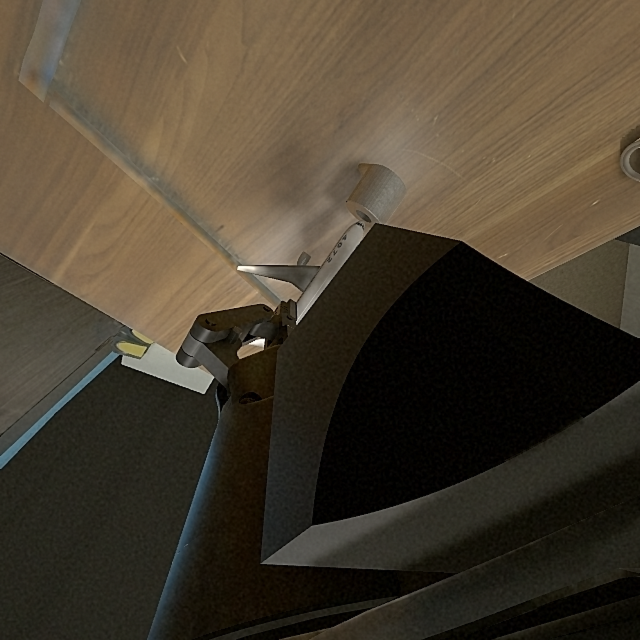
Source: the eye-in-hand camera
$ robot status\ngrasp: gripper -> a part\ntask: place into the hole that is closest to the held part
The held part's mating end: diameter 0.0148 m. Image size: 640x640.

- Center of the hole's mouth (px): (363, 216)
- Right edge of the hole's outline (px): (371, 222)
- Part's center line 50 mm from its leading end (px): (329, 270)
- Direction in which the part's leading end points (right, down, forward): [0.57, -0.80, -0.16]
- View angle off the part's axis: 72.6 degrees
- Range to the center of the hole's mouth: 20.1 cm
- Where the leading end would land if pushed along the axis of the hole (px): (365, 218)
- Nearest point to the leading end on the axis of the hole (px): (361, 219)
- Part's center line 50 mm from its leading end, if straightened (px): (329, 270)

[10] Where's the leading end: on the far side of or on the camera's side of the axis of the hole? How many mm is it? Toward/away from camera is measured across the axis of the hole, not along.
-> Hard to tell from this view: somewhere between 8 mm to the camera's side and 4 mm to the far side. A closer look or another angle would help.

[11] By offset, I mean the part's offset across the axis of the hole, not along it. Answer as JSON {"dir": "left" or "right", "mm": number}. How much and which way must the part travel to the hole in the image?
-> {"dir": "left", "mm": 2}

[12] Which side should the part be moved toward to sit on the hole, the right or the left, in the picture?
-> left
